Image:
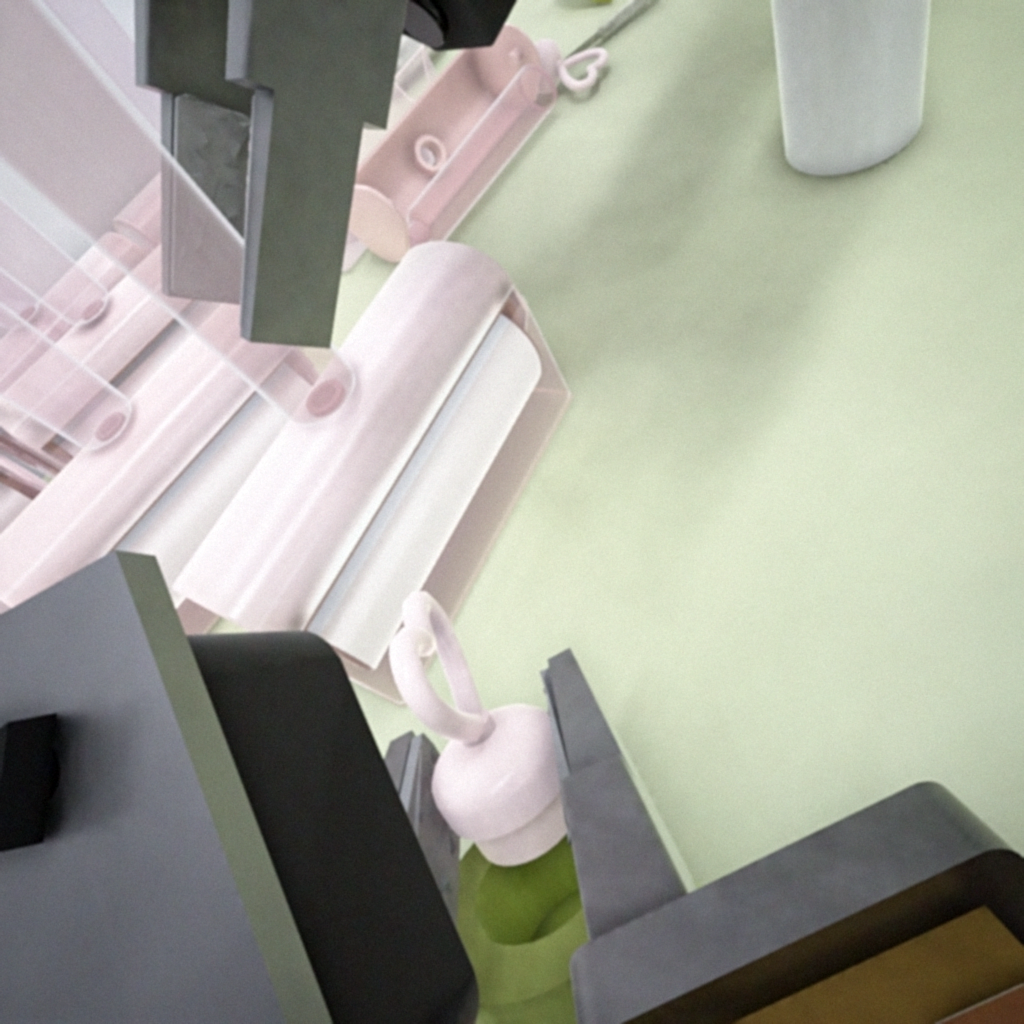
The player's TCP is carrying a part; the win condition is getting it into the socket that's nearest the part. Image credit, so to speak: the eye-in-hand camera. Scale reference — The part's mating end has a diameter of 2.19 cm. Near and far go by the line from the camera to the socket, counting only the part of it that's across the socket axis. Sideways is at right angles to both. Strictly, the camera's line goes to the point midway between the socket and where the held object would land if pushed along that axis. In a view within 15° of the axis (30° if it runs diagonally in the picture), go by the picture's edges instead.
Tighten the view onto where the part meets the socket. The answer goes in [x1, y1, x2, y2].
[400, 460, 920, 980]
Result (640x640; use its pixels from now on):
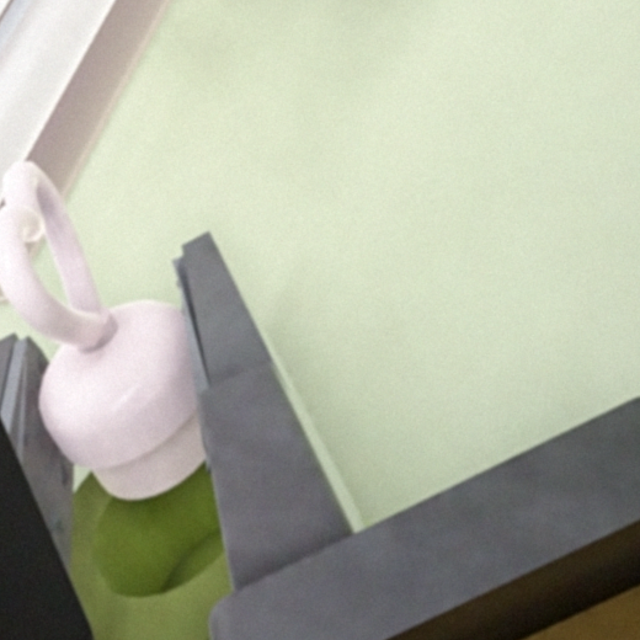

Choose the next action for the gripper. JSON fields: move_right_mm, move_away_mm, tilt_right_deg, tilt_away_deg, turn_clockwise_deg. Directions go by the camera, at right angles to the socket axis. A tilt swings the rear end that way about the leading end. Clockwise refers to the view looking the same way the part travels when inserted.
{"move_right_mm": -3.6, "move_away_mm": -4.8, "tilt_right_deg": 0, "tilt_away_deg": 3, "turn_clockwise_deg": 0}
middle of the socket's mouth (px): (172, 509)
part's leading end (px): (160, 436)
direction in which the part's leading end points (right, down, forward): [0.48, 0.85, 0.22]
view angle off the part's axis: 55.0 degrees
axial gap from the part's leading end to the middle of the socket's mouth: 6 mm
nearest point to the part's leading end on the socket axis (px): (149, 474)
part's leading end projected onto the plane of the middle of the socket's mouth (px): (182, 470)
